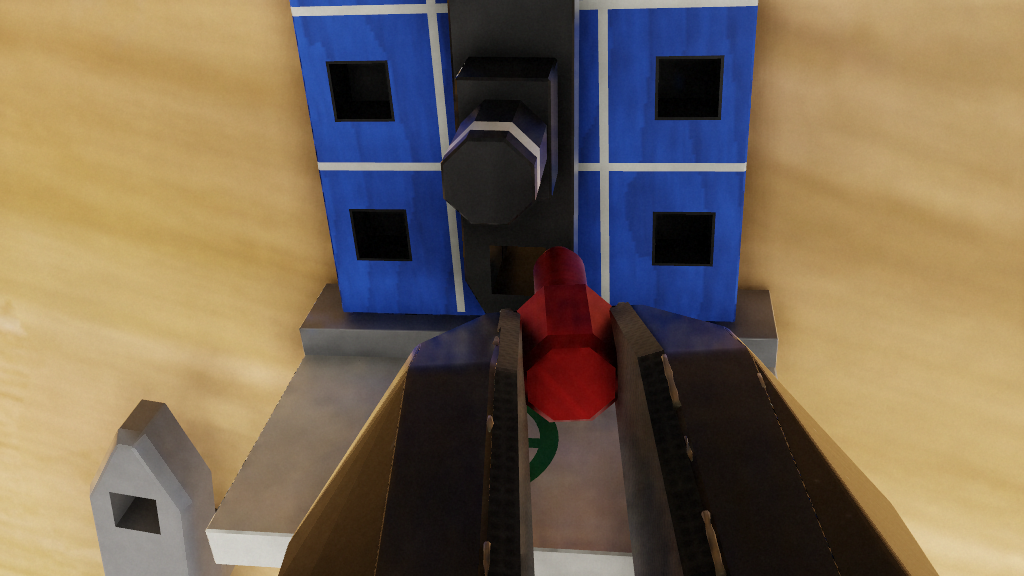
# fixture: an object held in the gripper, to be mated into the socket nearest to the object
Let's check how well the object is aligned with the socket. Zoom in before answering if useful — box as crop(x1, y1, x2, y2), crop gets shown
crop(420, 100, 770, 450)
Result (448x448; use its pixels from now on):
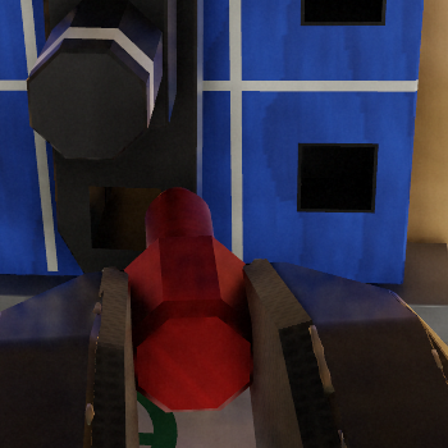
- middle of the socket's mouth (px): (125, 219)
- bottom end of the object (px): (176, 204)
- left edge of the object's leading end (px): (150, 200)
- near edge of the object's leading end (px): (181, 181)
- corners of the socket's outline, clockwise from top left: (88, 185), (161, 188), (162, 251), (91, 248)
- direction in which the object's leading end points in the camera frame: [-0.01, -0.50, 0.87]
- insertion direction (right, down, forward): [0.14, -0.51, 0.85]
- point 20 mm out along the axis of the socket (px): (96, 326)
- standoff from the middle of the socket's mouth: 6 mm
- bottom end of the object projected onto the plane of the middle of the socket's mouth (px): (181, 178)
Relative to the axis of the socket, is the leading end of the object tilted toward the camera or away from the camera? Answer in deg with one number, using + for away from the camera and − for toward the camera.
3
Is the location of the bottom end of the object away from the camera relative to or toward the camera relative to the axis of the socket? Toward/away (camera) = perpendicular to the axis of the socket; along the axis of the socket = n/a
toward
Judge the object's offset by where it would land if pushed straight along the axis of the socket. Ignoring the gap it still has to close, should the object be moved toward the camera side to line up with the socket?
No
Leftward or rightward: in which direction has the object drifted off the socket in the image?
Rightward
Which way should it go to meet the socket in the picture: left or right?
Left
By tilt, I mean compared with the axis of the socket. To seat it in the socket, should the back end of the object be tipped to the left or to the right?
left
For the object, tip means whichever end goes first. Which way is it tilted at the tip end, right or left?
left
